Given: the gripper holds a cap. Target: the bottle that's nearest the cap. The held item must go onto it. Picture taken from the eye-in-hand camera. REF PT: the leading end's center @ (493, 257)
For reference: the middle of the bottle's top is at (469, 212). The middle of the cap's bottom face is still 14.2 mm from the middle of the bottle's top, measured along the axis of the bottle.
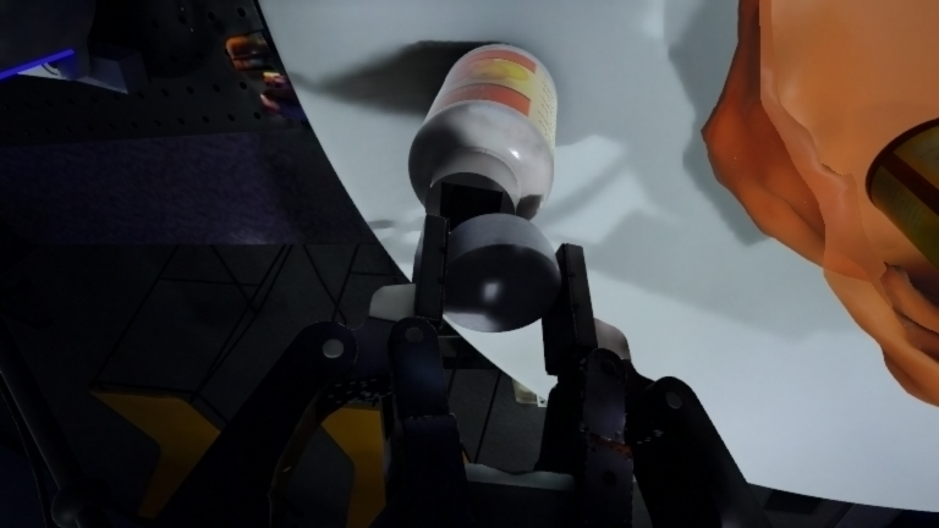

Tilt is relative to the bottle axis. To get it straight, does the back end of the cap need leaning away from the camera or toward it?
Away from the camera
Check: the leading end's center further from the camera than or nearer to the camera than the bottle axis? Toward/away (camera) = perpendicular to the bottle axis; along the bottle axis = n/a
Further
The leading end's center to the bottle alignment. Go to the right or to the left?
Left
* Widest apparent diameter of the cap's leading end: 109 px
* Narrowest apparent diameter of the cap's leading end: 81 px
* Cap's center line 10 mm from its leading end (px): (496, 278)
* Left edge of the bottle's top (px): (424, 201)
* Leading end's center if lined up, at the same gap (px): (462, 237)
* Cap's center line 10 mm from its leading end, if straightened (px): (490, 277)
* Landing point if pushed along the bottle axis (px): (498, 231)
